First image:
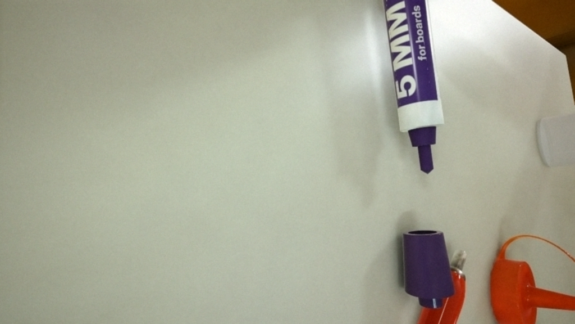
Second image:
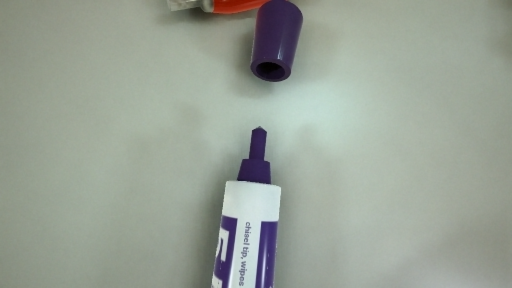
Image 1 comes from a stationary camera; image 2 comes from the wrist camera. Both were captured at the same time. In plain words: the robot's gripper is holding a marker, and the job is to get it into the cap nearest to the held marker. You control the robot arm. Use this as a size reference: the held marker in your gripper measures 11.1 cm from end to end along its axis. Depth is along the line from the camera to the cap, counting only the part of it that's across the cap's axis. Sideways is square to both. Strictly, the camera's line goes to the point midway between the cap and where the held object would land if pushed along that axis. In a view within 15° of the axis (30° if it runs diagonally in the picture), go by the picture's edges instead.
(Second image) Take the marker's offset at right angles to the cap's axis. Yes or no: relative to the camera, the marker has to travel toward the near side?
No

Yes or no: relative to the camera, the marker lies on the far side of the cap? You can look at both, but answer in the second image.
No

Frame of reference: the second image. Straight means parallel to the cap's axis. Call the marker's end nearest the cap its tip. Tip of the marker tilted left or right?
Left
